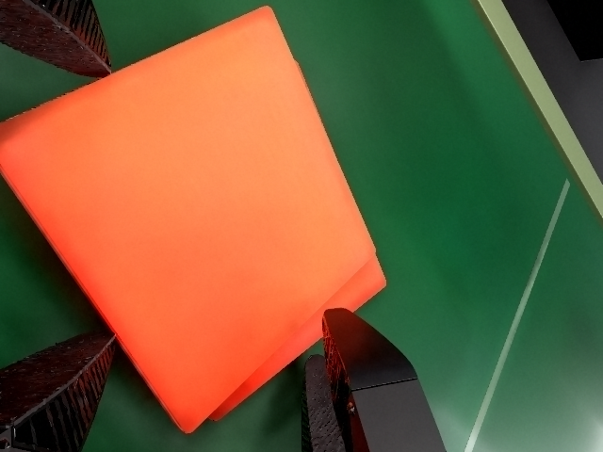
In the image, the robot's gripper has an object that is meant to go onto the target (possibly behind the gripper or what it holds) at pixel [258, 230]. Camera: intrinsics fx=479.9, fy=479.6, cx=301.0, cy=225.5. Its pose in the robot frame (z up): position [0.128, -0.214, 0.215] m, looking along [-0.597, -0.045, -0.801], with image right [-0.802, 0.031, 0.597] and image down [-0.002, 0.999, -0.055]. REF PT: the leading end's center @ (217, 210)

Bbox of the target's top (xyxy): [53, 57, 388, 435]
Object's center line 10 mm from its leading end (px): (228, 211)
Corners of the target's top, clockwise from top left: (53, 145), (297, 57), (388, 284), (212, 435)
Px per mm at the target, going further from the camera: 1.7
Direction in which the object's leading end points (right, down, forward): [-0.62, -0.06, 0.78]
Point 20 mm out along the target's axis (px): (281, 228)
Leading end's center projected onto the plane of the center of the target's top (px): (206, 212)
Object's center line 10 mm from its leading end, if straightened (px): (227, 208)
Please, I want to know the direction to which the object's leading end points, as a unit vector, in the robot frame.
[0.03, -0.11, -0.99]
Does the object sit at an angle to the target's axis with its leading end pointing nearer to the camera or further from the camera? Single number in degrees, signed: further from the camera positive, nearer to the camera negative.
-1
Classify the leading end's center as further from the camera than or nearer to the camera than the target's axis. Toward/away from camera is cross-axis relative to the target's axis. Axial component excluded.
Nearer
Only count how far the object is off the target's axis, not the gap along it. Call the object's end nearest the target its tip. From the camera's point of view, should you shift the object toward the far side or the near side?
The far side
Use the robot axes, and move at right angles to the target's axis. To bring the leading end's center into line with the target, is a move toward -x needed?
Yes
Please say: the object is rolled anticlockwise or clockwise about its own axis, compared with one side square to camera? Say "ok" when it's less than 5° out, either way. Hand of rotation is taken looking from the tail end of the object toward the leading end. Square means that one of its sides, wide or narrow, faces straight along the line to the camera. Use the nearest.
Anticlockwise
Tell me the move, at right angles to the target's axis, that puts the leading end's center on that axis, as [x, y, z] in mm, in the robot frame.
[-27.9, 8.5, 0.0]
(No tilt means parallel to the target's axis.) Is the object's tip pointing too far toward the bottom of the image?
No
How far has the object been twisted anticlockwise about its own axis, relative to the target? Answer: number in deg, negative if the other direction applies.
+7
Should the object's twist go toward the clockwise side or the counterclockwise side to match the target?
clockwise
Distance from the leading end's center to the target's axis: 29.2 mm
